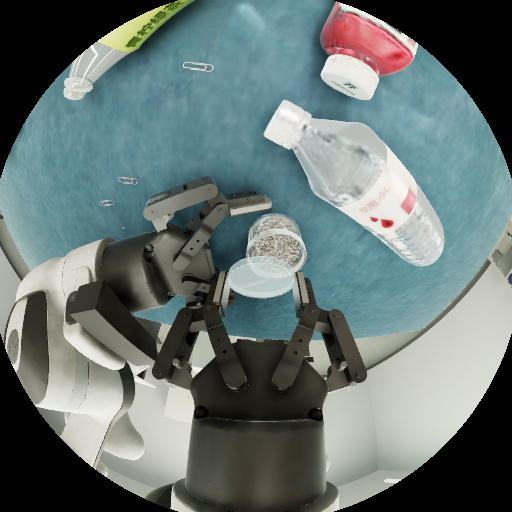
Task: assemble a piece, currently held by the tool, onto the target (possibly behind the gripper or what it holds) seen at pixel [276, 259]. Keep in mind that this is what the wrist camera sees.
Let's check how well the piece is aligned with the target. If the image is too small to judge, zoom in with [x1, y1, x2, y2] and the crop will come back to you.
[160, 220, 300, 360]
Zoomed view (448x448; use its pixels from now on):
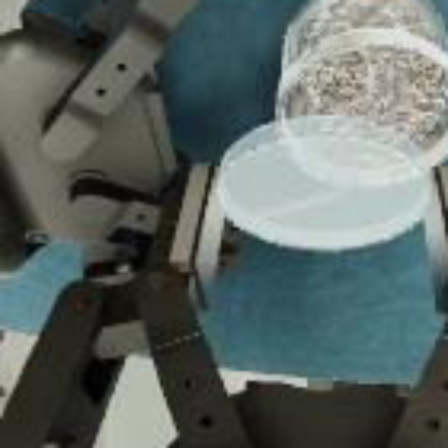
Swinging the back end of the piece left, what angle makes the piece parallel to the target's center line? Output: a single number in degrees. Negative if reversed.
-1
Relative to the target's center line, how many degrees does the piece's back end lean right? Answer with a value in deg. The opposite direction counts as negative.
-1
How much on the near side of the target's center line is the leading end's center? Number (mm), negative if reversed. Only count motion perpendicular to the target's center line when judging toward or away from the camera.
-10.2
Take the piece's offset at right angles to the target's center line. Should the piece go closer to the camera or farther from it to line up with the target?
Closer
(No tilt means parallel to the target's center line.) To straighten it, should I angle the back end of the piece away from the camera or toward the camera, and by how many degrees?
Toward the camera, 10 degrees
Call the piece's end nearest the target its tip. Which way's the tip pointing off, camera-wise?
Toward the camera.
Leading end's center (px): [324, 181]
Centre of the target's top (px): [372, 124]
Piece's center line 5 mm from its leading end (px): [324, 196]
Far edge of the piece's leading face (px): [330, 231]
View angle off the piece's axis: 57°
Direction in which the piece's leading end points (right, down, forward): [0.03, -0.77, 0.64]
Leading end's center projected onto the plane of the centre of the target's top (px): [324, 151]
